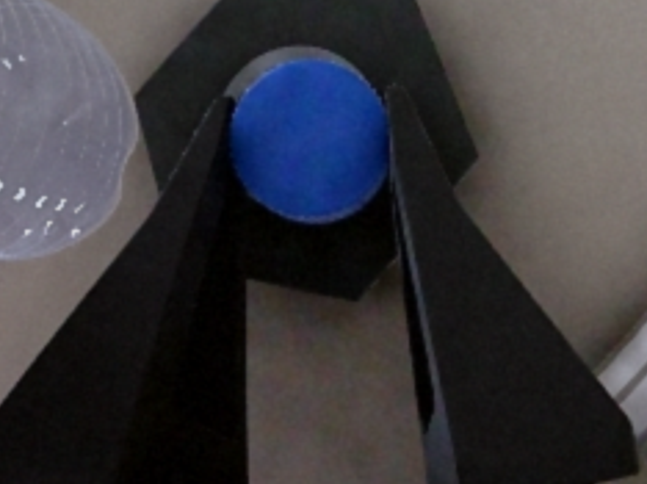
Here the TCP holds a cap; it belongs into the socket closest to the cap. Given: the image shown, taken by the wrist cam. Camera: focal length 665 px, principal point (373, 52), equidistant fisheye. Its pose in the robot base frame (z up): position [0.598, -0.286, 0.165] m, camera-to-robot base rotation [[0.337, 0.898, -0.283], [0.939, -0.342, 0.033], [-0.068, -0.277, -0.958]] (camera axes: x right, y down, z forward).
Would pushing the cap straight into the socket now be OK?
Not yet. Swing the cap's tail end 3° left, pivoting on its leading end. Move the cap 7 mm left and 7 mm up in the image. Then push it straight in.
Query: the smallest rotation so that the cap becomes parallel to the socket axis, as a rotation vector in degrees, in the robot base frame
[3, -1, 0]
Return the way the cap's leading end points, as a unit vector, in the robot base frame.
[-0.01, -0.06, -1.00]
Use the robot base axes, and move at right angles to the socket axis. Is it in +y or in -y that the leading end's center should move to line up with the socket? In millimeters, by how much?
4 mm -y
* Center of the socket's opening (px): (296, 126)
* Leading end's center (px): (314, 146)
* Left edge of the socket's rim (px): (230, 126)
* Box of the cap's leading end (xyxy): [239, 72, 391, 223]
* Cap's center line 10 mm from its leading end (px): (309, 138)
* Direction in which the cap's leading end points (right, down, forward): [0.01, 0.29, 0.96]
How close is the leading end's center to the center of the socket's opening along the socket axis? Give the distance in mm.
Hard to tell from nearly end-on: probably 16 to 31 mm. A look from the side would help.
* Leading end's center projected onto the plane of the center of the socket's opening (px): (327, 158)
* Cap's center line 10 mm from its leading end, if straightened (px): (306, 138)
